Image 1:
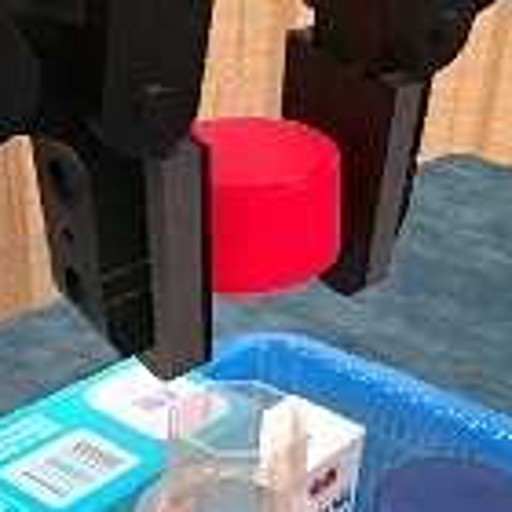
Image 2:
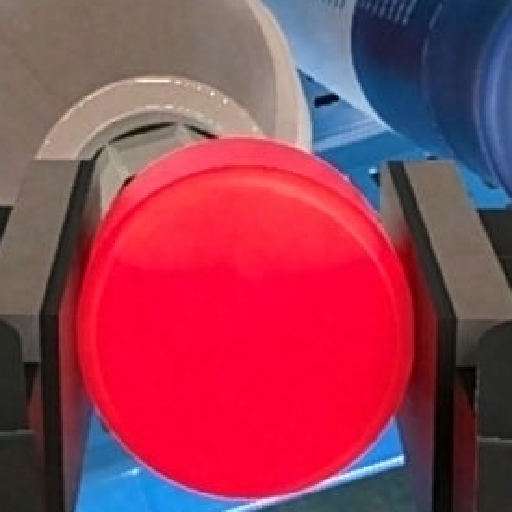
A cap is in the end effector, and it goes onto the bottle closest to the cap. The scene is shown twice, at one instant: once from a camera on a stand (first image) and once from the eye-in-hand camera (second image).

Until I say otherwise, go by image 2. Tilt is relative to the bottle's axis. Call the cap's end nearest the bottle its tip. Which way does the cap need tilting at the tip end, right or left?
Left
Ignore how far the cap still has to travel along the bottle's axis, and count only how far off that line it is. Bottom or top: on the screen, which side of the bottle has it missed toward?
top
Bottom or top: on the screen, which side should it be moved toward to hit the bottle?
bottom
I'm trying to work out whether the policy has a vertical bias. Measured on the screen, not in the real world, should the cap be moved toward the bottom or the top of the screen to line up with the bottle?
Bottom
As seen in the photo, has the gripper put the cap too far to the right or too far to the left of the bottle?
It has put it too far to the right.
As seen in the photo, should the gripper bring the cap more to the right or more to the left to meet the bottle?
It should bring it more to the left.
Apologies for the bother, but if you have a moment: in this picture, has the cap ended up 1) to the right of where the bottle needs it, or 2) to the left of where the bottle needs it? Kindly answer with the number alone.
1
